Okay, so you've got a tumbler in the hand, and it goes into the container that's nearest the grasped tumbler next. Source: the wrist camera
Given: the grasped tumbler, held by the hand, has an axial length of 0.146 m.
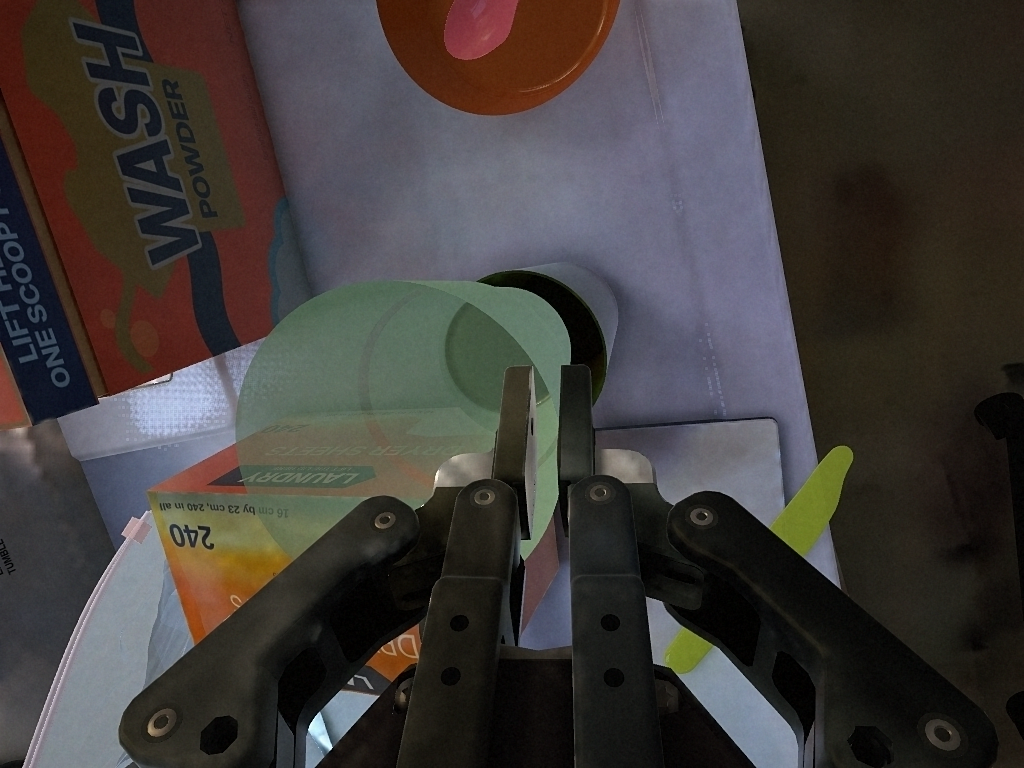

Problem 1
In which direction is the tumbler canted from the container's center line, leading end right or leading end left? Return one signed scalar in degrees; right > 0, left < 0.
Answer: -5.3

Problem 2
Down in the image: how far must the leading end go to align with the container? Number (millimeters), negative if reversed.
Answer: 8

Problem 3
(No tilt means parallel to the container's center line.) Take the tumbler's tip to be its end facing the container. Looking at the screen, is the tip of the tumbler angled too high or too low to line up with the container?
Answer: Too low

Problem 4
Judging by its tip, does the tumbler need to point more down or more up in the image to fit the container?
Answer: up
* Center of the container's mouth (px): (520, 357)
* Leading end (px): (507, 350)
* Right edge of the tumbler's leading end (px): (570, 353)
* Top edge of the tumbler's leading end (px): (508, 287)
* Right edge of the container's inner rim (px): (604, 363)
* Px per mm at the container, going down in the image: 2.2
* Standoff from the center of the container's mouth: 19 mm
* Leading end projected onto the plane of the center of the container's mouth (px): (519, 341)
